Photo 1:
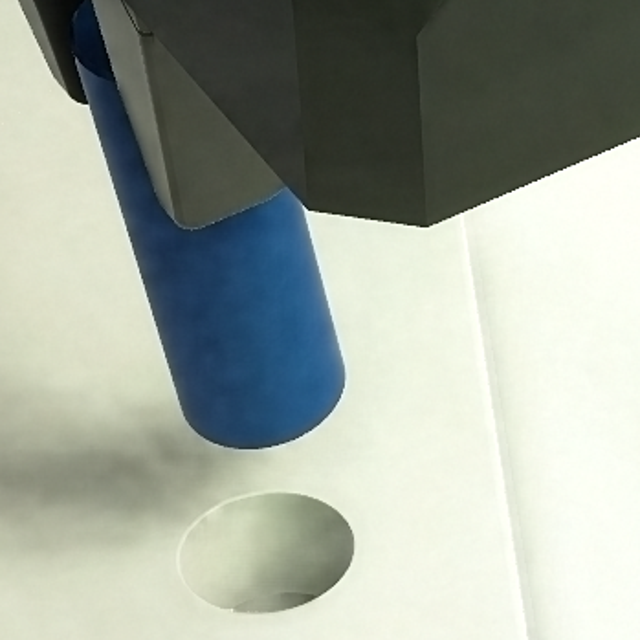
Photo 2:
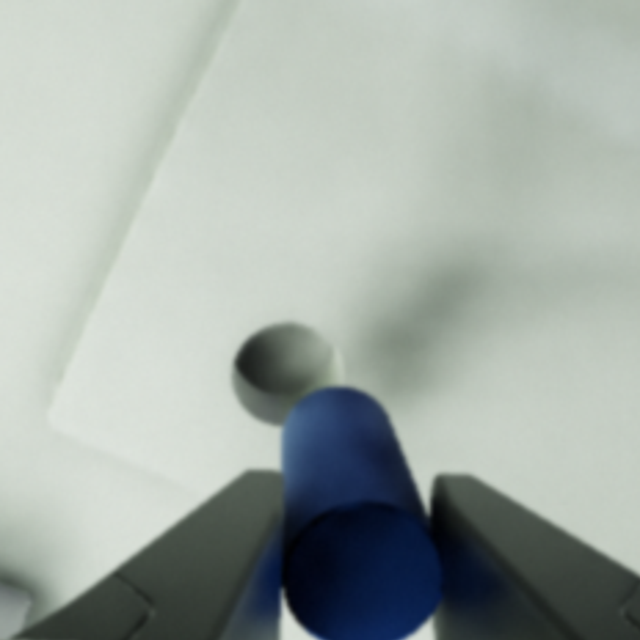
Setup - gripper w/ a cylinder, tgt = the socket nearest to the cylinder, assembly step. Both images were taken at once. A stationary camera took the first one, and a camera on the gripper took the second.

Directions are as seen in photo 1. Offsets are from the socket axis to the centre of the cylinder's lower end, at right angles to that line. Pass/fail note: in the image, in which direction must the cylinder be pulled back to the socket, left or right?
Left

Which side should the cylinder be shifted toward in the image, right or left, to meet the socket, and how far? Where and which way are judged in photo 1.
Left, 1.9 mm

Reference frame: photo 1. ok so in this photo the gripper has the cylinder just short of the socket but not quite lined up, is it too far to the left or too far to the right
too far to the right

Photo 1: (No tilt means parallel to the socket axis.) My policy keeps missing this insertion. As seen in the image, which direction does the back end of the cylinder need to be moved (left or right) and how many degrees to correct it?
Right, 5.4 degrees

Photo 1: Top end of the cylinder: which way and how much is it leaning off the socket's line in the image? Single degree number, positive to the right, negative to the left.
-5.4°

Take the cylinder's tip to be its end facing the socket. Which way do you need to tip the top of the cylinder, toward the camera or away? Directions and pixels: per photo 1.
away

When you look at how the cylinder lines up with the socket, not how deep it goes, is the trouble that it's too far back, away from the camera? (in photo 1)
Yes

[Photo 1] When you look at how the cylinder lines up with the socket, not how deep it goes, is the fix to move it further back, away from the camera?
No
